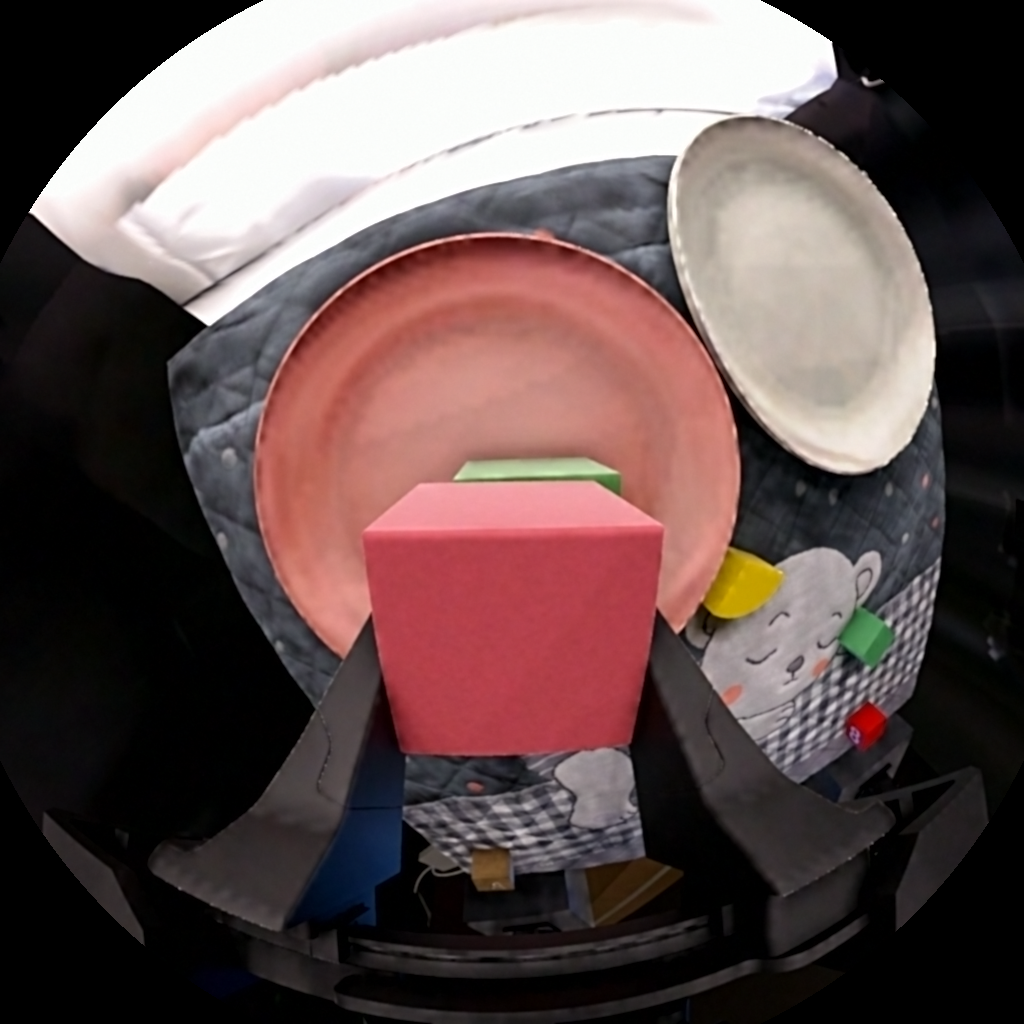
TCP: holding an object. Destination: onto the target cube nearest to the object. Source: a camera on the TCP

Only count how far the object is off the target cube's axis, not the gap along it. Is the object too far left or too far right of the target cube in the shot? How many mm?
Left, 9.8 mm

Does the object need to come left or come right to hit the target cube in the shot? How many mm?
Right, 9.8 mm

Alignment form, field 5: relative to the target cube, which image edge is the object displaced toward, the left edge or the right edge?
Left edge
